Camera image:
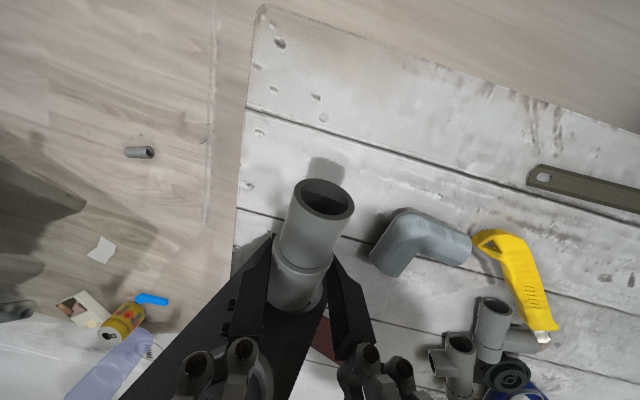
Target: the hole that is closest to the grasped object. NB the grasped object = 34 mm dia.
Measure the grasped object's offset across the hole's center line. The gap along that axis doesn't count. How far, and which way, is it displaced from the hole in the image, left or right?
3.2 mm left
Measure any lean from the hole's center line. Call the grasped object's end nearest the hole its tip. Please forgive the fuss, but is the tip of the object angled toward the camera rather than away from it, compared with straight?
No
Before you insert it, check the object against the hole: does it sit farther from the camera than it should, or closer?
Closer
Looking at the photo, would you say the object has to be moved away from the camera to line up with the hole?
Yes
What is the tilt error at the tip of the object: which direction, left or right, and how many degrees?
Left, 2°
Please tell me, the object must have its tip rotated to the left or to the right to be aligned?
To the right.
